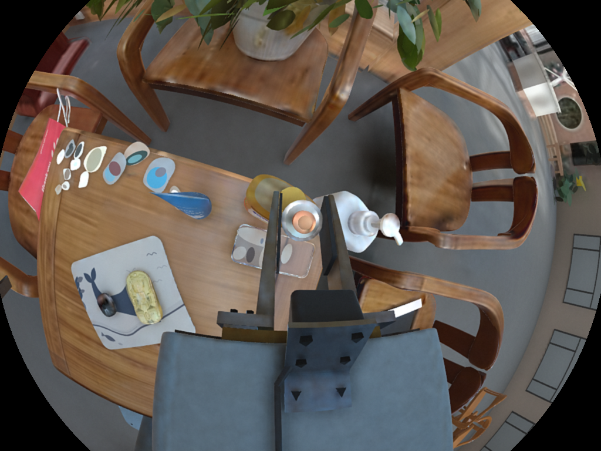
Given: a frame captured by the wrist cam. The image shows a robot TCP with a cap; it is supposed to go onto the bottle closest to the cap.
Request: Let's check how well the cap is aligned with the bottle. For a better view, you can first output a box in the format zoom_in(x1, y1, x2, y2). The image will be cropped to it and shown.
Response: zoom_in(230, 160, 350, 280)
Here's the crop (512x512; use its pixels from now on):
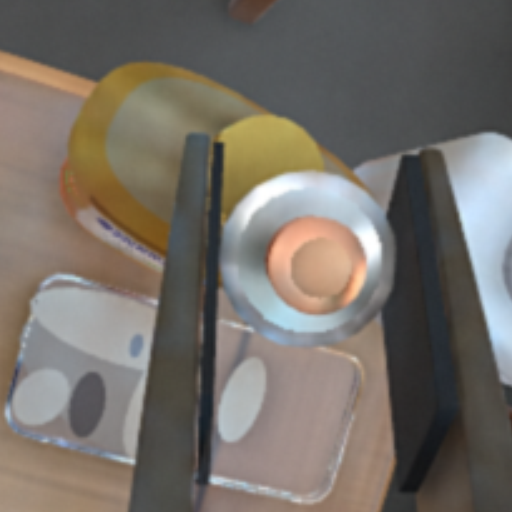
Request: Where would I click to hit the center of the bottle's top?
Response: (267, 174)
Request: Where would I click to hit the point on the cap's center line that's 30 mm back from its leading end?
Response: (316, 265)
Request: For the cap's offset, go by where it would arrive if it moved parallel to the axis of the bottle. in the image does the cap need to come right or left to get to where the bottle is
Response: left
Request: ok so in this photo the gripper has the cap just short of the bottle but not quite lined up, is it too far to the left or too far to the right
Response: too far to the right
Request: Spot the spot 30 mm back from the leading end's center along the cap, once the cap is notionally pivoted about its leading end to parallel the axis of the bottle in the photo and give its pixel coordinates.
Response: (352, 258)
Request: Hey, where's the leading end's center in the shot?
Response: (300, 254)
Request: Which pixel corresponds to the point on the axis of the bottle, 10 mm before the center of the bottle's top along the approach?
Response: (279, 171)
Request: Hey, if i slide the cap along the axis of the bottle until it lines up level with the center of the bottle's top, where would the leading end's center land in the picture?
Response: (279, 252)
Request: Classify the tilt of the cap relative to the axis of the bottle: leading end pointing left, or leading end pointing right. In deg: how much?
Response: Right, 11°
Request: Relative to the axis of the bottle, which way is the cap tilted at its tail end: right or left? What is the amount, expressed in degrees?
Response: Left, 11°
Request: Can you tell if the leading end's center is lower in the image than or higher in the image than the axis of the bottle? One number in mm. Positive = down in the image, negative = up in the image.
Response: 16
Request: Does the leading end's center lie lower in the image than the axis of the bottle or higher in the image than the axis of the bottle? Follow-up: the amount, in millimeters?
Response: Lower, 16 mm
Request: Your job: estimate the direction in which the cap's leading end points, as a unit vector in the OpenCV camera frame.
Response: [-0.09, -0.09, 0.99]
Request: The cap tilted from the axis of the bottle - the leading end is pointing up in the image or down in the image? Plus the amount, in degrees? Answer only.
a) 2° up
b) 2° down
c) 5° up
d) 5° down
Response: a
